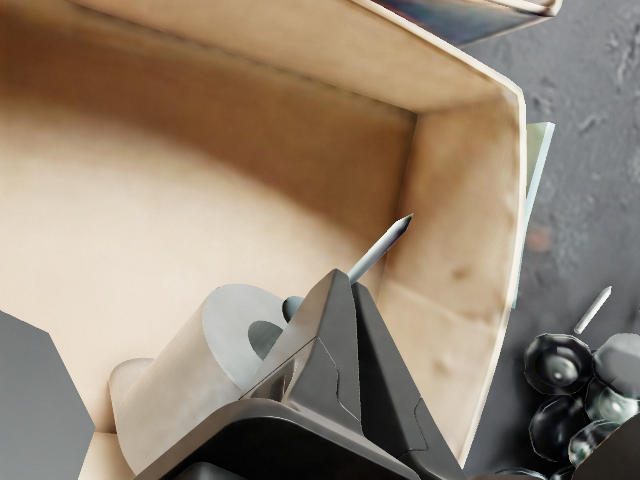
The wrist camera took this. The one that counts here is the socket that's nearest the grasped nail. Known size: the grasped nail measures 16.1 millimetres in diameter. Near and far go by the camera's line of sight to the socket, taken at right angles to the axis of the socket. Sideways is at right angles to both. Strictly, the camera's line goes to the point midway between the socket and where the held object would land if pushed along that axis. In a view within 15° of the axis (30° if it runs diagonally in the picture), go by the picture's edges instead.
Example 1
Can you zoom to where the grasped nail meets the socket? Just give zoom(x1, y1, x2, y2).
zoom(220, 210, 460, 450)
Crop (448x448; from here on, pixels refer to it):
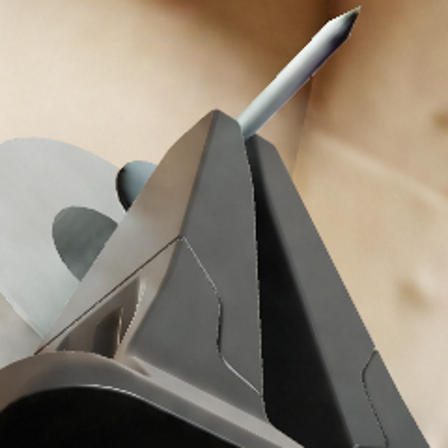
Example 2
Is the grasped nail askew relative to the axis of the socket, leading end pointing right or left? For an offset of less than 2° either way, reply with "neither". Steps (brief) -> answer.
Leading end at (159, 213)
30 mm back along its center line: (301, 63)
If it were straight, that would be at (302, 64)
The difference has a component of 1.5 px left
At about 7.95 px/mm, that's 1.5 / 7.95 = 0.2 mm
Its rear end leans asin(0.2 / 30) = 0° that way
So: neither
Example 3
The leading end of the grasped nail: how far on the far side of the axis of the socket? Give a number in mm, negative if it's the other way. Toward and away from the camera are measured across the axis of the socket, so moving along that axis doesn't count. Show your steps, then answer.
Leading end at (159, 213), socket at (103, 254)
Gap along the axis ≈ 11.1 mm
Pushed straight in, it lands at (111, 263)
Its miss has a component of 1.0 px toward the camera
Scale that way ≈ 4.0 px/mm
Offset = 1.0 / 4.0 = 0.2 mm
So: -0.2
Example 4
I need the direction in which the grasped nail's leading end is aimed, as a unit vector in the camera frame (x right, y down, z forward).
[-0.61, 0.68, 0.40]
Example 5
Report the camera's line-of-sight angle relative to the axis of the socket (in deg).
56°
